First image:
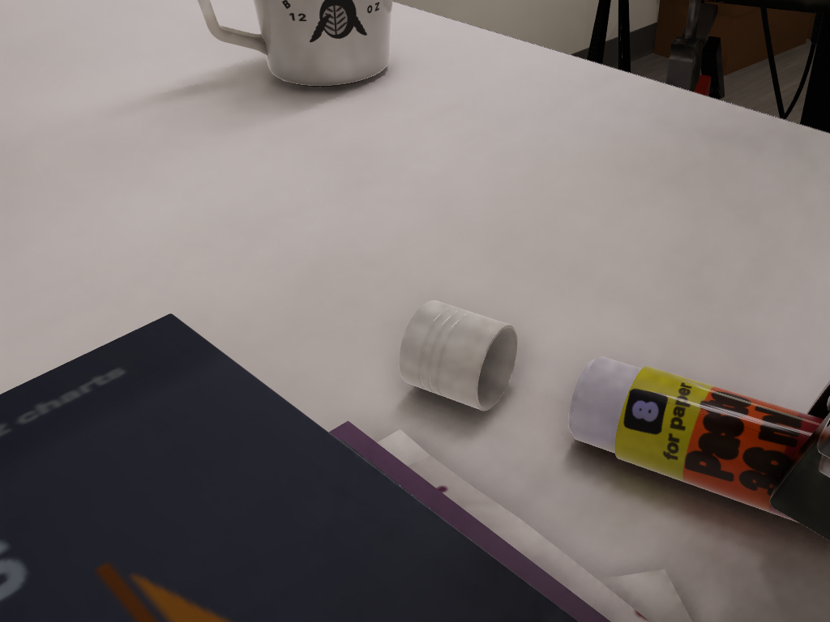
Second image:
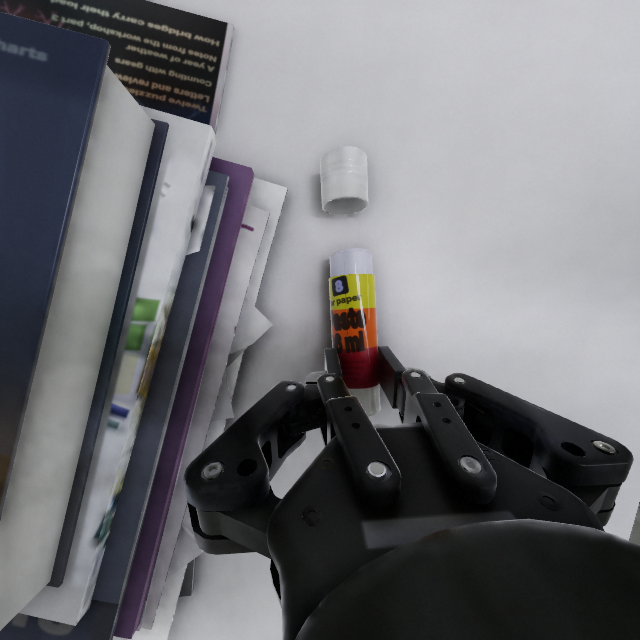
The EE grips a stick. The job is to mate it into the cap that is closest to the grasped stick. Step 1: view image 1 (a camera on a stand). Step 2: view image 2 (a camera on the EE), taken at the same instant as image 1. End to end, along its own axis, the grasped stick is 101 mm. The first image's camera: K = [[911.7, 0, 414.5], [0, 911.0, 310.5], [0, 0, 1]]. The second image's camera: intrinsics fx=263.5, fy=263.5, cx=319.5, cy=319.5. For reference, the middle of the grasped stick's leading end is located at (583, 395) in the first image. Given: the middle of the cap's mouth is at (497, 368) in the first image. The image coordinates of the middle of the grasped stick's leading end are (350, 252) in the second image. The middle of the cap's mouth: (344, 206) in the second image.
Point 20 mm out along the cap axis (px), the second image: (346, 238)
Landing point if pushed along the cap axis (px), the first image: (501, 367)
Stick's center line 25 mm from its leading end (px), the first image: (662, 421)
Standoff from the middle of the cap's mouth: 28.3 mm
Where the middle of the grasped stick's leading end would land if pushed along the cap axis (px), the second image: (348, 207)
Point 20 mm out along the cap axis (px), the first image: (555, 387)
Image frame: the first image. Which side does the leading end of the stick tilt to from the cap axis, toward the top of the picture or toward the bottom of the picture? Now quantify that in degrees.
1° down
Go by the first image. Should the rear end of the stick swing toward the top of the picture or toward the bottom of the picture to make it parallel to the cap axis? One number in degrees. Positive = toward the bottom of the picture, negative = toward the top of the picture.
1
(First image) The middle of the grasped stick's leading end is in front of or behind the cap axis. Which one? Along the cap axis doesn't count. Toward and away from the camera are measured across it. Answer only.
Behind
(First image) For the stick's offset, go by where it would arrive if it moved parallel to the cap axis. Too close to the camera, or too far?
Too far.
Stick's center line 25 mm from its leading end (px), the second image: (352, 291)
